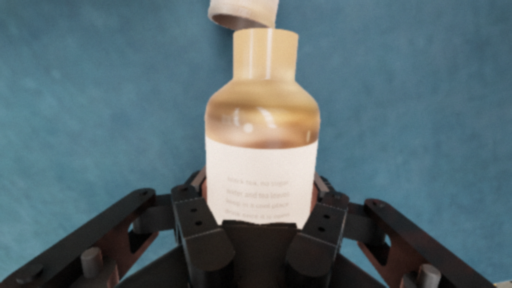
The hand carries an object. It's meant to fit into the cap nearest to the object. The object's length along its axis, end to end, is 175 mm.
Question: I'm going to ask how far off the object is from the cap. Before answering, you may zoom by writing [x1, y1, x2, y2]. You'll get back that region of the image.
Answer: [170, 0, 440, 270]
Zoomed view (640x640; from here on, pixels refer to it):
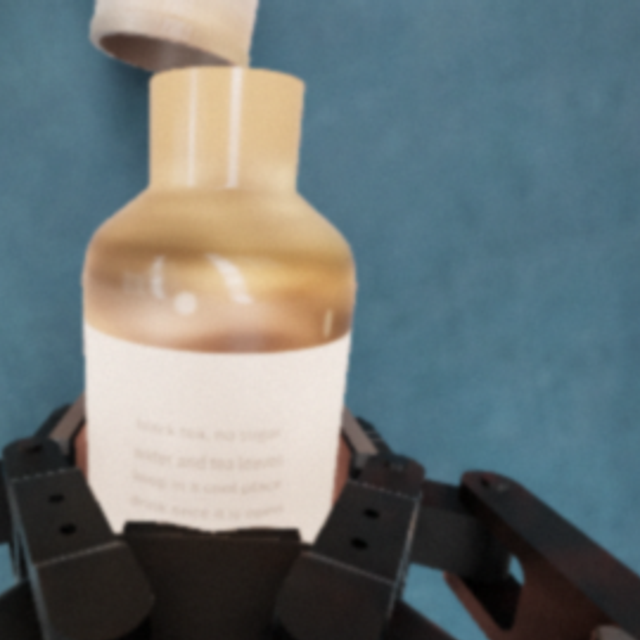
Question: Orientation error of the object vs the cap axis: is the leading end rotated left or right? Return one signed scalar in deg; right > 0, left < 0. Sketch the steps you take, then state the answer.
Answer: Leading end at [226, 85]
50 mm back along its center line: [217, 303]
If it were straight, that would be at [185, 300]
The difference has a component of 31.8 px right
At about 3.94 px/mm, that's 31.8 / 3.94 = 8.1 mm
Its back end leans asin(8.1 / 50) = 9° that way, so its leading end points left
=> -9
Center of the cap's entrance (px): [169, 60]
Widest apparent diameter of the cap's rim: 143 px
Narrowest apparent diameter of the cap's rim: 33 px
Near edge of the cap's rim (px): [168, 40]
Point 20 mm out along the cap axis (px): [156, 140]
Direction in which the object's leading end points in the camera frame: [0.04, -0.95, -0.30]
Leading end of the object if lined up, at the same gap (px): [164, 90]
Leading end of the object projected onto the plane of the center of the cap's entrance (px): [233, 48]
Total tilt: 9°
